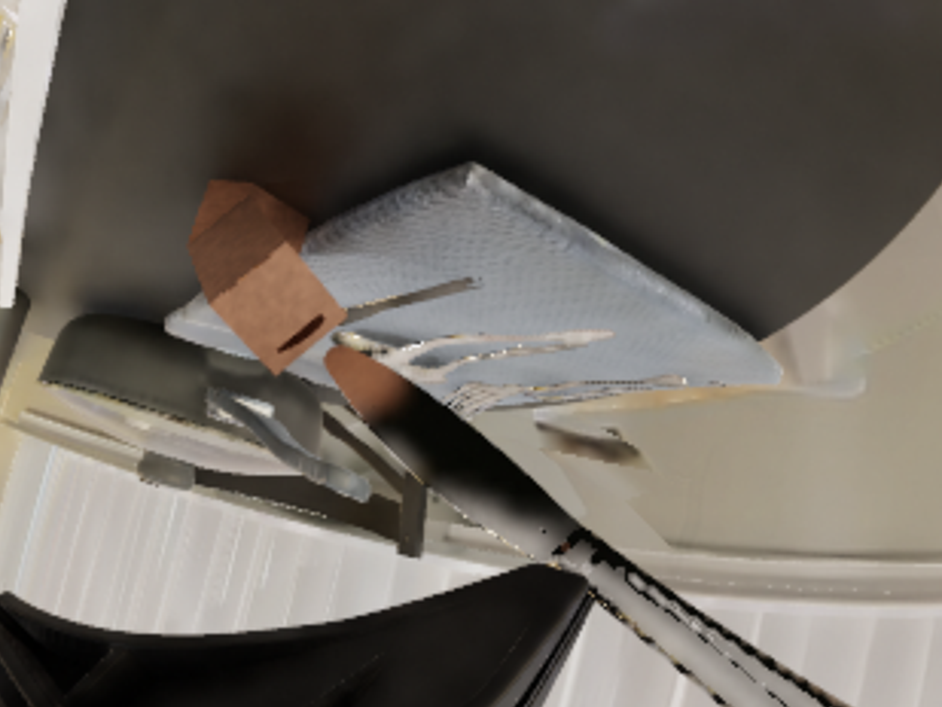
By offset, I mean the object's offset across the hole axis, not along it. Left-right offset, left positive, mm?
-7 mm
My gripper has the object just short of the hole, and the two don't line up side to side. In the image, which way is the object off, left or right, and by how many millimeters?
Right, 7 mm
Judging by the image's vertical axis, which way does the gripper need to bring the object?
Up
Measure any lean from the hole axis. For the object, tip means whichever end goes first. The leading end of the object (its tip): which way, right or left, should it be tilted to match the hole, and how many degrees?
Right, 6°
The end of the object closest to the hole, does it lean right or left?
It leans left.
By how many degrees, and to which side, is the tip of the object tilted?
6° to the left
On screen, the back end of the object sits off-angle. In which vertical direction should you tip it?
Down
